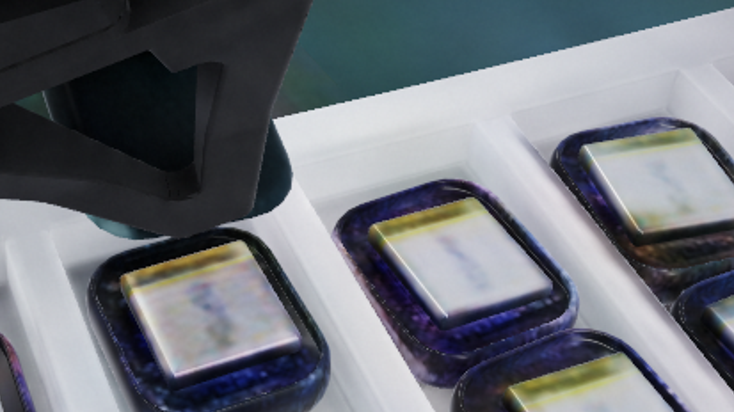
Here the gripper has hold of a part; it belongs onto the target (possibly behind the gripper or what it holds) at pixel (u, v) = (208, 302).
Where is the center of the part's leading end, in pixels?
(164, 125)
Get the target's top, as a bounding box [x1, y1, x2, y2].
[117, 235, 304, 377]
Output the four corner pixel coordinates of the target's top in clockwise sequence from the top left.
(117, 271), (244, 235), (304, 335), (169, 377)
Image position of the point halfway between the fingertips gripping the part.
(190, 115)
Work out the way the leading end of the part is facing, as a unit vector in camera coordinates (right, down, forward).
[-0.12, 0.50, 0.86]
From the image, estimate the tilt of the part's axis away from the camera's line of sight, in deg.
40
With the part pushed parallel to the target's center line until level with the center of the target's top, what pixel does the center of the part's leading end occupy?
(171, 254)
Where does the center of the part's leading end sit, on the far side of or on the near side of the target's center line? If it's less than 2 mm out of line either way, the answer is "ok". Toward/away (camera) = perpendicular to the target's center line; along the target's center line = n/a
Far side
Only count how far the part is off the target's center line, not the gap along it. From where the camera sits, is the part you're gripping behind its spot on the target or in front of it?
Behind
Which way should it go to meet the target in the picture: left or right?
Right
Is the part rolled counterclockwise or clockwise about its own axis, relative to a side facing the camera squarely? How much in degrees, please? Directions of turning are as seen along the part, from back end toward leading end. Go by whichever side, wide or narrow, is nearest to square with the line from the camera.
22° counterclockwise
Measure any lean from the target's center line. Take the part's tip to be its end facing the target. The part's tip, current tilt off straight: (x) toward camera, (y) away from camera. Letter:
y
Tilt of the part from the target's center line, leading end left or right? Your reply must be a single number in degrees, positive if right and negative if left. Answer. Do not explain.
-6
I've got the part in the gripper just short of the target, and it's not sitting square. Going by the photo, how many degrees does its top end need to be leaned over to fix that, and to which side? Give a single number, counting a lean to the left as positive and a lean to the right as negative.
6°
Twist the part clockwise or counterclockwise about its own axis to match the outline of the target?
Counterclockwise
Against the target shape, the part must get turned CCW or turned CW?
CCW
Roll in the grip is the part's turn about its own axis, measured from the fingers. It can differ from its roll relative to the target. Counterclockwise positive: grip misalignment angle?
+7°
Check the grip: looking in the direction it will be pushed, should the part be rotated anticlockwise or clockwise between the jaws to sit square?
It should be rotated clockwise between the jaws.
